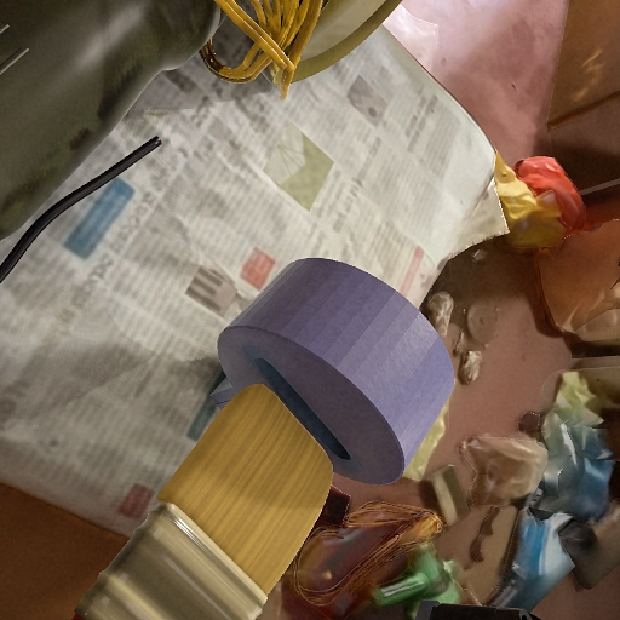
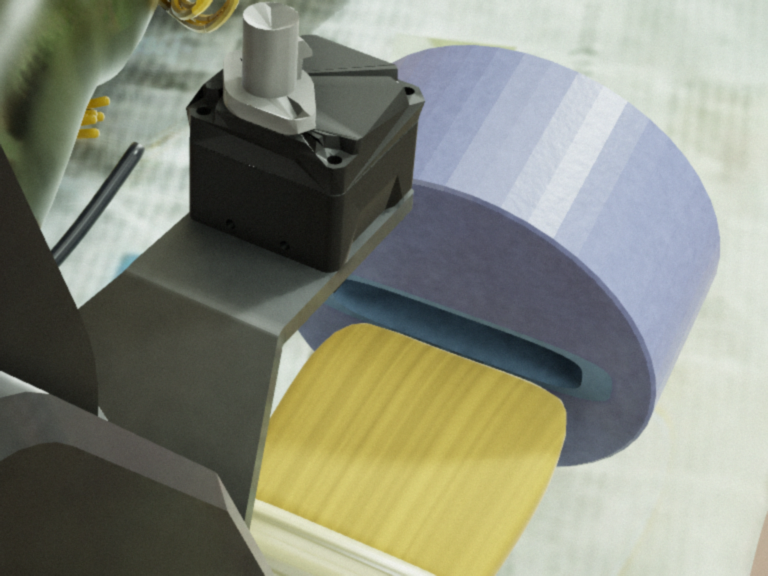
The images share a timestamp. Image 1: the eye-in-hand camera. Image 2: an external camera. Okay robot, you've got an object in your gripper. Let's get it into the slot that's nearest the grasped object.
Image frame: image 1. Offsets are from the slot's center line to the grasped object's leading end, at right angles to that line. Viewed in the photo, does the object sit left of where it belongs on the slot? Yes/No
No
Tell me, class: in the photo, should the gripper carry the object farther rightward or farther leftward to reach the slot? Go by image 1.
It should carry it farther leftward.
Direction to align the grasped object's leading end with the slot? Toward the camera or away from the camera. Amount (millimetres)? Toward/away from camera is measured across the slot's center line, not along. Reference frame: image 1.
5 mm toward
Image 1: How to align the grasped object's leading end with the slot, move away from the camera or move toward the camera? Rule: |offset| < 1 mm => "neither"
toward
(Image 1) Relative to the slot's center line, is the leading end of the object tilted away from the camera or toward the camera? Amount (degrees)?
7 degrees away
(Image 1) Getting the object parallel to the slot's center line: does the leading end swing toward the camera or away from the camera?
toward
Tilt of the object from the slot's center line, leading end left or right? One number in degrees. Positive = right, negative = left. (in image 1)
-2
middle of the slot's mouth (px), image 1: [303, 410]
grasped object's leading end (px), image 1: [299, 422]
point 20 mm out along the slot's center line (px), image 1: [274, 448]
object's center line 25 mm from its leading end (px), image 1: [266, 469]
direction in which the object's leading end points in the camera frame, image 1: [0.50, -0.62, 0.61]
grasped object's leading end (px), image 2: [464, 359]
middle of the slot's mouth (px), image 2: [454, 332]
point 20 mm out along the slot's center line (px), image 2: [416, 400]
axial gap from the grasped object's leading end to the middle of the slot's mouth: 3 mm
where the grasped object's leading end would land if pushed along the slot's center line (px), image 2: [470, 348]
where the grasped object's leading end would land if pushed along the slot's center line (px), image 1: [303, 416]
